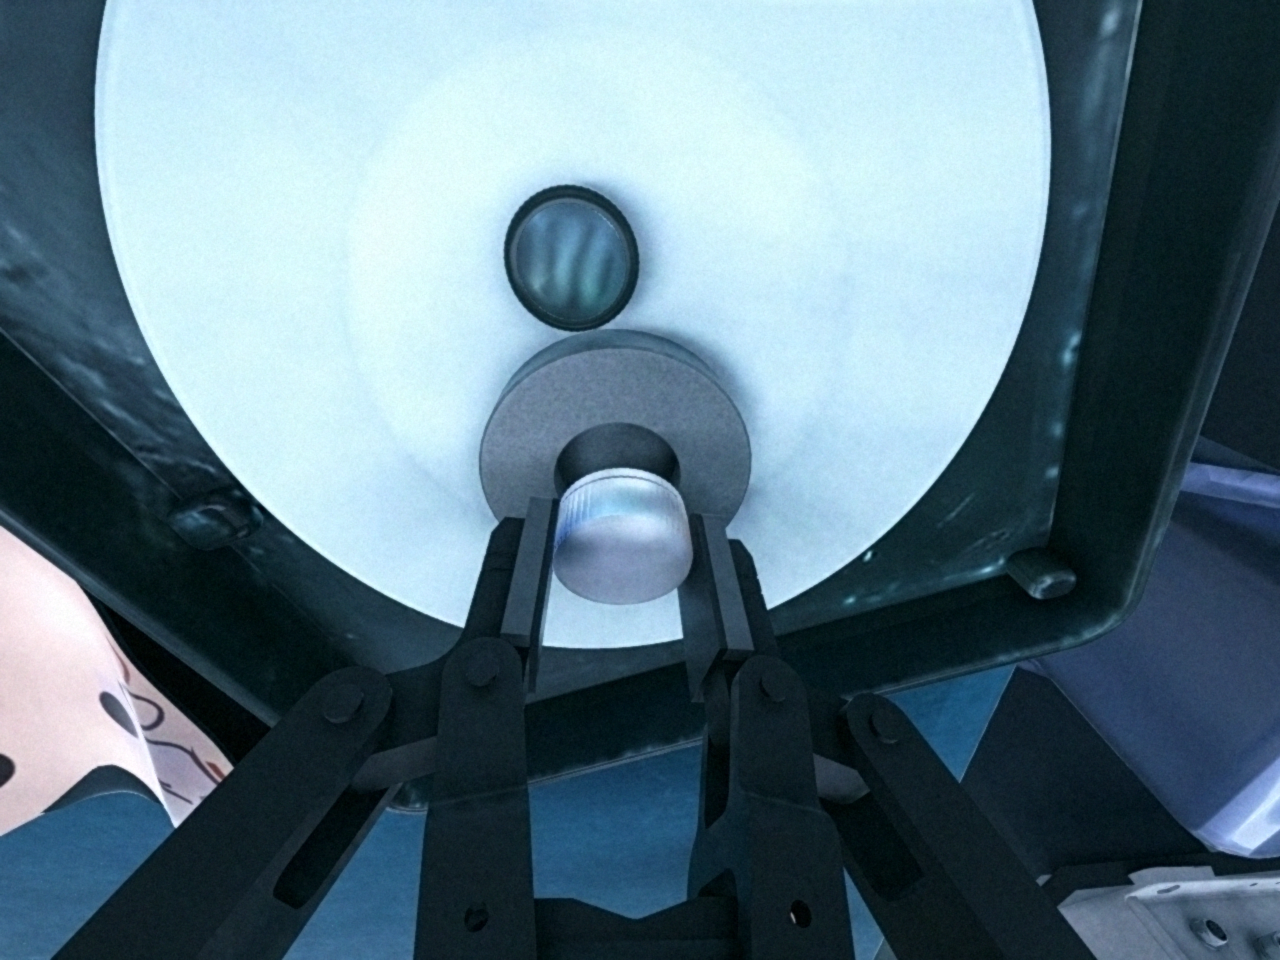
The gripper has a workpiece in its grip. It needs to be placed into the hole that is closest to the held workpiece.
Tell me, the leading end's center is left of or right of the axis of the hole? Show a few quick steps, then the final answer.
Leading end at [622, 514], hole at [617, 479]
Gap along the axis ≈ 14.8 mm
Pushed straight in, it lands at [620, 483]
Its miss has a component of 2.6 px right
Scale that way ≈ 3.55 px/mm
Offset = 2.6 / 3.55 = 0.7 mm
So: right
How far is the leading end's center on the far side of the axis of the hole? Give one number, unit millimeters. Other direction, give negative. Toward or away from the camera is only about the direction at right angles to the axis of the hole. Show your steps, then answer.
Leading end at [622, 514], hole at [617, 479]
Gap along the axis ≈ 14.8 mm
Pushed straight in, it lands at [620, 483]
Its miss has a component of 3.8 px farther from the camera
Scale that way ≈ 2.98 px/mm
Offset = 3.8 / 2.98 = 1.3 mm
So: 1.3
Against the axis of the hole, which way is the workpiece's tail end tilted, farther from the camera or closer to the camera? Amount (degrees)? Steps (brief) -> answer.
If it were straight, the workpiece would be seen about 37° from end-on
It's seen about 46° from end-on
Its tail end leans 46 - 37 = 9° farther from the camera, so its leading end points closer to the camera
So: farther, 9°
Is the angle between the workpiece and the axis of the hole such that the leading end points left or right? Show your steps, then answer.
Leading end at [622, 514]
10 mm back along its center line: [622, 544]
If it were straight, that would be at [623, 539]
The difference has a component of 1.3 px left
At about 4.17 px/mm, that's 1.3 / 4.17 = 0.3 mm
Its tail end leans asin(0.3 / 10) = 2° that way, so its leading end points right
So: right
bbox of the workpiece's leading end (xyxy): [558, 467, 684, 554]
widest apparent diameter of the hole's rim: 127 px
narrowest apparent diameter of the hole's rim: 107 px
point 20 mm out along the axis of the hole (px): [619, 523]
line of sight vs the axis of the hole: 33°
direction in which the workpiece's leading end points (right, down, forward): [-0.03, -0.67, 0.74]
